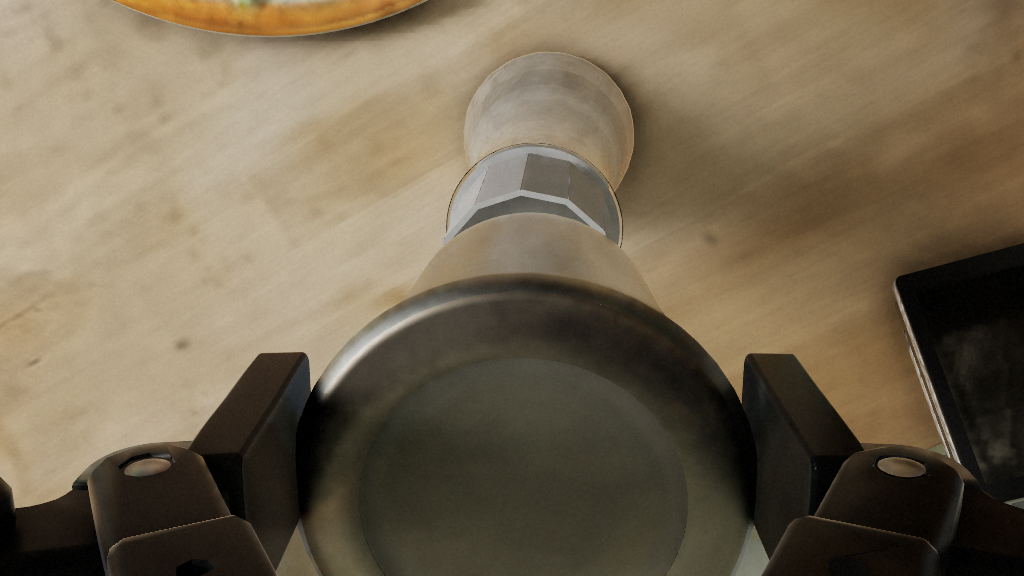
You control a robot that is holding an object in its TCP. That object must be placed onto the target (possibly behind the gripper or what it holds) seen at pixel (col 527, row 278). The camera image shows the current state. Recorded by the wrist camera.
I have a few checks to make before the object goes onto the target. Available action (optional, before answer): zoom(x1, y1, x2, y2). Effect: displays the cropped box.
zoom(310, 86, 800, 576)
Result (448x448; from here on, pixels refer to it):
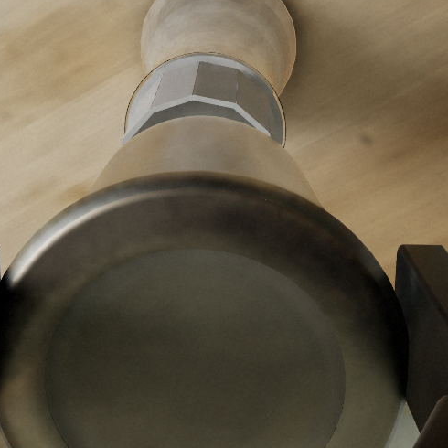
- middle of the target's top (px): (198, 176)
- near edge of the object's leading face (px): (217, 115)

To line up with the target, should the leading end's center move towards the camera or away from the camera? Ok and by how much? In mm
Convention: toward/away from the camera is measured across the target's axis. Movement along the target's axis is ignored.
away, 4.1 mm

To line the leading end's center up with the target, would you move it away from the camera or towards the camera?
away
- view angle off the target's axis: 19°
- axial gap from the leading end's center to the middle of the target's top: 42.3 mm
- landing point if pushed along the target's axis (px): (209, 162)
